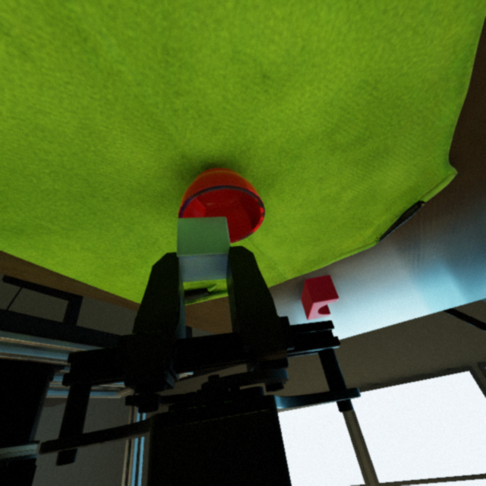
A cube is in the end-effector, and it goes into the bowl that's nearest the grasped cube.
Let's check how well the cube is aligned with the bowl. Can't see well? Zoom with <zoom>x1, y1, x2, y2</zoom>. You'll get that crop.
<zoom>90, 120, 330, 360</zoom>
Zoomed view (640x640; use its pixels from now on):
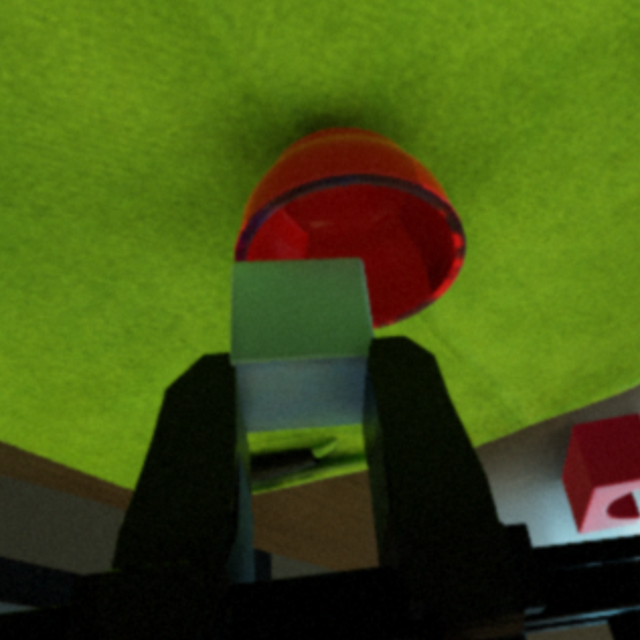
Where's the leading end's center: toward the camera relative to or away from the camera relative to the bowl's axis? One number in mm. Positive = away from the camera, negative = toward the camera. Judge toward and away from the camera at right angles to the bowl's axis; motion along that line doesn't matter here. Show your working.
Leading end at (299, 298), bowl at (353, 265)
Gap along the axis ≈ 5.8 mm
Pushed straight in, it lands at (297, 276)
Its miss has a component of 5.8 px away from the camera
Scale that way ≈ 3.24 px/mm
Offset = 5.8 / 3.24 = 1.8 mm
=> 1.8
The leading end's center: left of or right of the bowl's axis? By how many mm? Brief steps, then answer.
Leading end at (299, 298), bowl at (353, 265)
Gap along the axis ≈ 5.8 mm
Pushed straight in, it lands at (297, 276)
Its miss has a component of 56.1 px left
Scale that way ≈ 4.9 px/mm
Offset = 56.1 / 4.9 = 11.4 mm
=> 11.4 mm left
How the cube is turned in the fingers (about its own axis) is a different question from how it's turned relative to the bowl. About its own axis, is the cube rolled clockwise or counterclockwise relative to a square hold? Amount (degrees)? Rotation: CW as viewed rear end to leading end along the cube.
1° clockwise
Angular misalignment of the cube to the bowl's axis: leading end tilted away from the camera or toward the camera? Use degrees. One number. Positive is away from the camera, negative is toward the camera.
2
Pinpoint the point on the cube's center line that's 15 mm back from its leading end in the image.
(303, 358)
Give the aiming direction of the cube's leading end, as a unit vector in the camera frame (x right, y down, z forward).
[-0.15, -0.78, 0.60]
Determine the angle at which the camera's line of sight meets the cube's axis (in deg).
49
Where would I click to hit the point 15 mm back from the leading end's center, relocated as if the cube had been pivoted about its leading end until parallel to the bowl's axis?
(303, 359)
